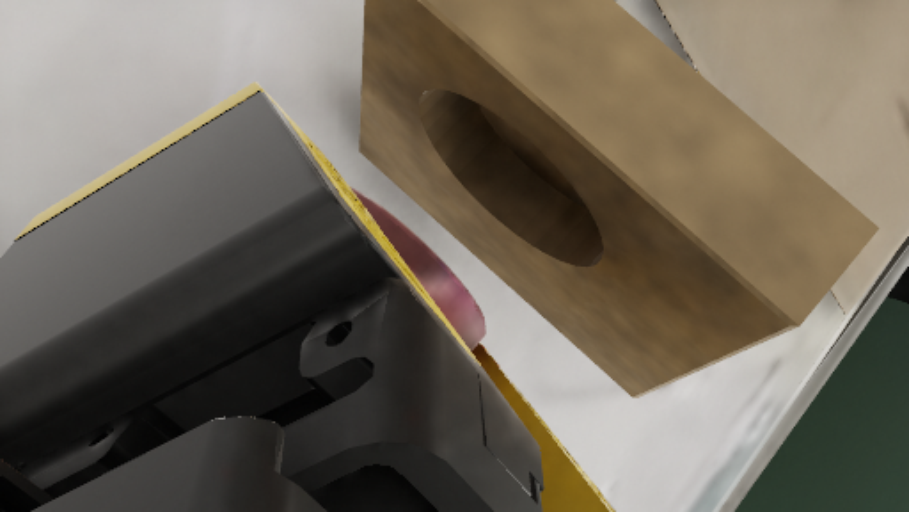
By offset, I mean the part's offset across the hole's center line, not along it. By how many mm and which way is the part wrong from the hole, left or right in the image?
3.0 mm left
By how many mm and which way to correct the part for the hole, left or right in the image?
3.0 mm right
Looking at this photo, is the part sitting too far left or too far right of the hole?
It's sitting too far left.
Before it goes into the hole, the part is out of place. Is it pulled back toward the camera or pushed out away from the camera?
Pushed out
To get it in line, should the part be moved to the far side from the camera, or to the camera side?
To the camera side, 5.2 mm.
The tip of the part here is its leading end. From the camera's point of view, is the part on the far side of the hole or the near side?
The far side
